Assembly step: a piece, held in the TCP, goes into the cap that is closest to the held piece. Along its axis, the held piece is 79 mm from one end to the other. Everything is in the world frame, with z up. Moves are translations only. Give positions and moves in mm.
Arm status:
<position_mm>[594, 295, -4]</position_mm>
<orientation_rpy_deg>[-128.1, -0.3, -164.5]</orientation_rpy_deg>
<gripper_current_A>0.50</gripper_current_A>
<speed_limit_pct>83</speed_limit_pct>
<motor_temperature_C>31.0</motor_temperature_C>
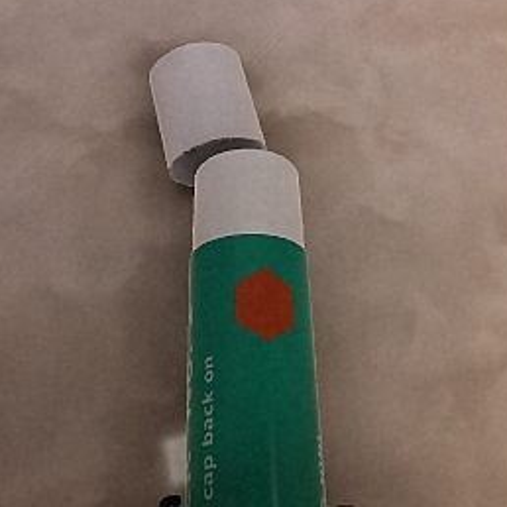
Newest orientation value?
[-128.1, -0.3, -164.5]

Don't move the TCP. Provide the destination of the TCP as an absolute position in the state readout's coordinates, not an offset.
[594, 295, -4]
